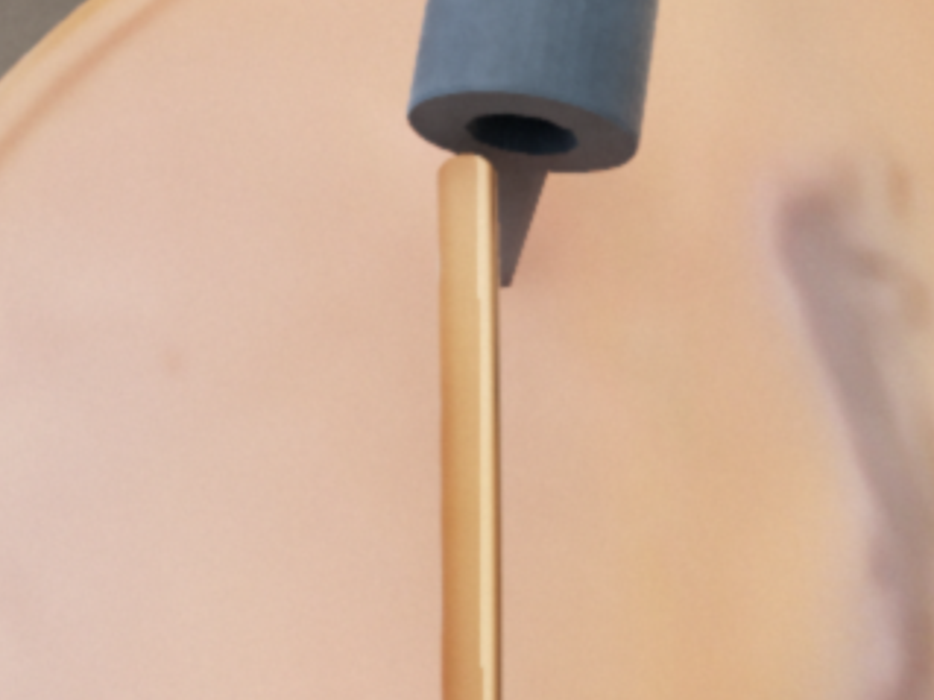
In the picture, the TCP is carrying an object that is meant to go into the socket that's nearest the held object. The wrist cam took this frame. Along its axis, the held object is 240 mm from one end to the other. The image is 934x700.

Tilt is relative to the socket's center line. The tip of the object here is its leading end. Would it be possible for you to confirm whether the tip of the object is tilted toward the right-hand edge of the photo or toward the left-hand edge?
It is tilted toward the left-hand edge.
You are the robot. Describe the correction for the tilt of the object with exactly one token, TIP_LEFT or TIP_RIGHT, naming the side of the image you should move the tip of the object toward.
TIP_RIGHT
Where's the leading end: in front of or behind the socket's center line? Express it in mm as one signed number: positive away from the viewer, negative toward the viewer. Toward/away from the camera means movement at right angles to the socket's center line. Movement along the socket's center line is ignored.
+6.2
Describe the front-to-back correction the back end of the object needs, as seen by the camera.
Leaning away from the camera
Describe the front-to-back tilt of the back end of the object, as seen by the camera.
Leaning toward the camera
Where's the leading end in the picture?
[466, 164]
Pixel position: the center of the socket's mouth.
[521, 135]
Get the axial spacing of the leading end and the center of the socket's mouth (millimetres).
1.8
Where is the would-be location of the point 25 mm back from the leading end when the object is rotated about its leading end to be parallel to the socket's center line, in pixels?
[428, 404]
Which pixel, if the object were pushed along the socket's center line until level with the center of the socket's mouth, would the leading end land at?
[469, 148]
